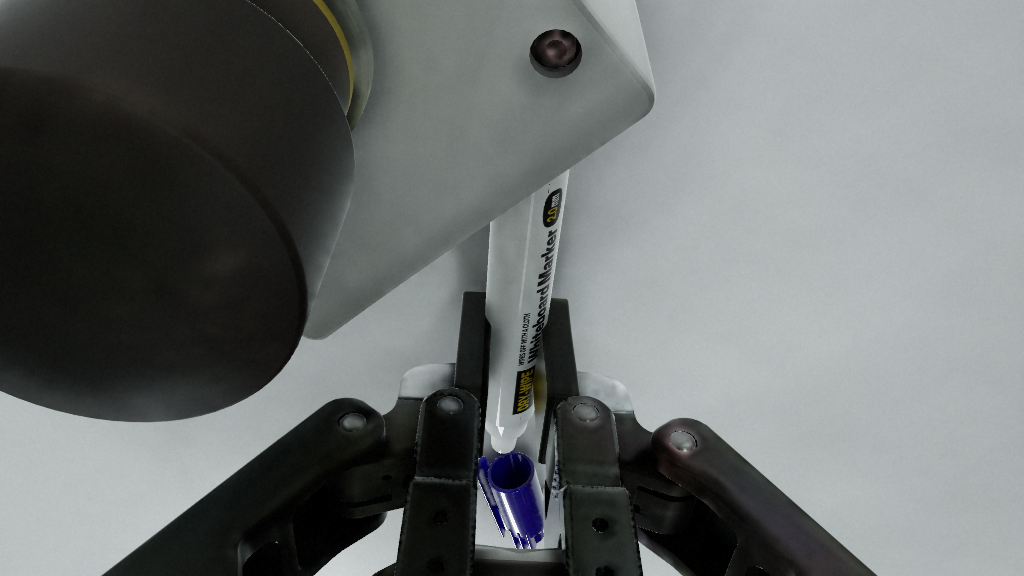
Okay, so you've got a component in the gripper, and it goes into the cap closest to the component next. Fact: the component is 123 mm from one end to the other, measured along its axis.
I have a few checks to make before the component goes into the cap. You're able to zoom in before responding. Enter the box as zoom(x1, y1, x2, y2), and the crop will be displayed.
zoom(390, 370, 560, 540)
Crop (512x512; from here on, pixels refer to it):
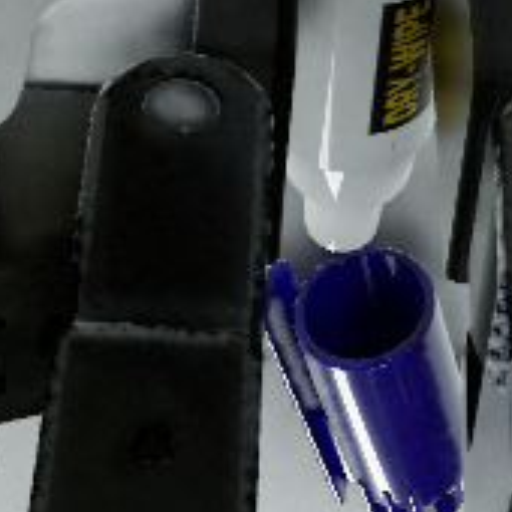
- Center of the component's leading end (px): (337, 257)
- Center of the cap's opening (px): (363, 305)
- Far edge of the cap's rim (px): (347, 257)
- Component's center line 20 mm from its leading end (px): (348, 151)
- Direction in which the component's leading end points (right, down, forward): [-0.06, 0.67, 0.74]
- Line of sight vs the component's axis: 29°
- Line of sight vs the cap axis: 37°
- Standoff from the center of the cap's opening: 13 mm
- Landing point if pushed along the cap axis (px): (362, 329)
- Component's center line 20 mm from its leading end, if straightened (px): (295, 132)

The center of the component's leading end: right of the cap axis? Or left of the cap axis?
Left

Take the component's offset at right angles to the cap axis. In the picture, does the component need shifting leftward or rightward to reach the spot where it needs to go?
It needs shifting rightward.

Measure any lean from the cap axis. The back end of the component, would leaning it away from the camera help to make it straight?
Yes

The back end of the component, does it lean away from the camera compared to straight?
No

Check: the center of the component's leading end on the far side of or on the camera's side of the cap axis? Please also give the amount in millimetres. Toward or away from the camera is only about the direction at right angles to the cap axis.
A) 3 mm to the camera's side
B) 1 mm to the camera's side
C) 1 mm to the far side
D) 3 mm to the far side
A

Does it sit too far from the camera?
No.

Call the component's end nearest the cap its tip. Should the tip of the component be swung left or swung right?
It should be swung right.

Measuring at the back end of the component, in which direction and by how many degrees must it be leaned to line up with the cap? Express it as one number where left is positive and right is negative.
+12°
